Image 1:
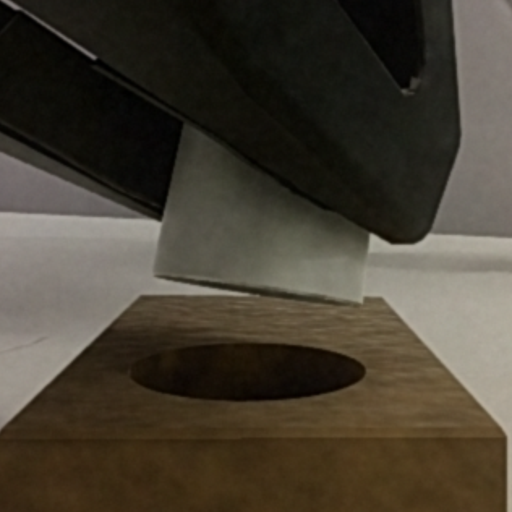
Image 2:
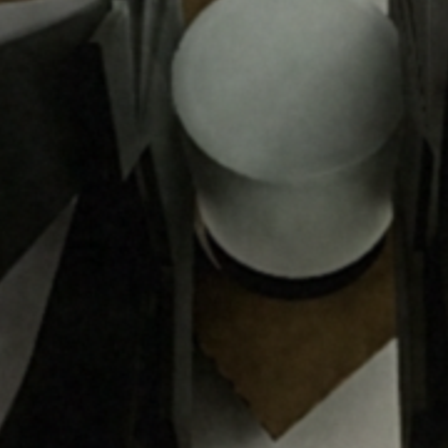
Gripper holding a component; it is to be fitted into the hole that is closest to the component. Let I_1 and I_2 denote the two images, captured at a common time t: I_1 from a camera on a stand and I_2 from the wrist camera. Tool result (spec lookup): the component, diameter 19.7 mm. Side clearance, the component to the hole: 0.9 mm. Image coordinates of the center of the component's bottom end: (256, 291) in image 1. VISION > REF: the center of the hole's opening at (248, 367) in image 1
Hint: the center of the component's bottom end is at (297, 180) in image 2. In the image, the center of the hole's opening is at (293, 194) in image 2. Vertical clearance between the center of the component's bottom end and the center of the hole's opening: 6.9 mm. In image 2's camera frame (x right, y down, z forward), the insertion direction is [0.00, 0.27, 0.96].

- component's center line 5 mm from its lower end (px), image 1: (265, 238)
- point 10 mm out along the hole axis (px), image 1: (252, 257)
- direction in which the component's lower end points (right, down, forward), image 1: [-0.14, 0.95, -0.28]
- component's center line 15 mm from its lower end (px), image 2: (293, 108)
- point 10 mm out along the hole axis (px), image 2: (292, 176)
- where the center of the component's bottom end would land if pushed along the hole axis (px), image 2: (298, 192)
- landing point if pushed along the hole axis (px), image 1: (254, 368)
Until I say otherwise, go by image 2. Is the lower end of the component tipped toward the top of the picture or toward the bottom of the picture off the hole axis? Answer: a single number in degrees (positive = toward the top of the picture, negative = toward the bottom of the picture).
-13
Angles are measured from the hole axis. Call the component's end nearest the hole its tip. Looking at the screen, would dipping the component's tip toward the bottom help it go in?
No
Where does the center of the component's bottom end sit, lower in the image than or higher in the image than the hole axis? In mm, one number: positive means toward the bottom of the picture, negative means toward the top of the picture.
0
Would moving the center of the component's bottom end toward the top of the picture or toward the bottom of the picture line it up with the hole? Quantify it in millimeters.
0 mm
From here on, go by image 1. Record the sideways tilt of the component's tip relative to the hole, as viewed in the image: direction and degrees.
Left, 8°
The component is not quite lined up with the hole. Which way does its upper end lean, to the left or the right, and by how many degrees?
To the right, 8°
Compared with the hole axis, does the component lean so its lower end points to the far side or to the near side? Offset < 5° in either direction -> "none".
near side
